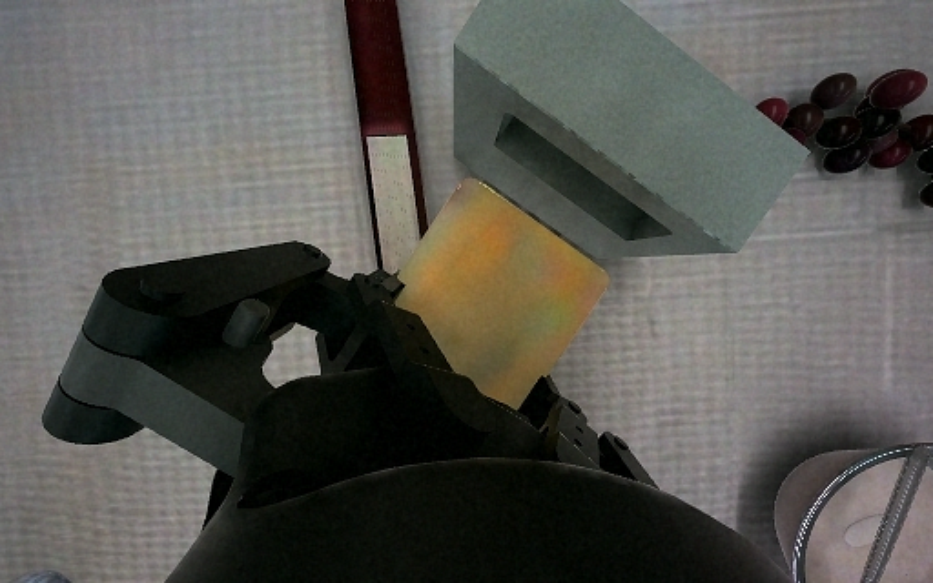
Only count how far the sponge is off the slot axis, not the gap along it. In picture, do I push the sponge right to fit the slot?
Yes
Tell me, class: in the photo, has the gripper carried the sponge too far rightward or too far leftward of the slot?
It has carried it too far leftward.
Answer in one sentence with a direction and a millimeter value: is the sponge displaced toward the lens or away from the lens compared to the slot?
It is displaced 4.9 mm away from the lens.
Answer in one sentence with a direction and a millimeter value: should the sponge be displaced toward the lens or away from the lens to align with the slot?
It should be displaced 4.9 mm toward the lens.
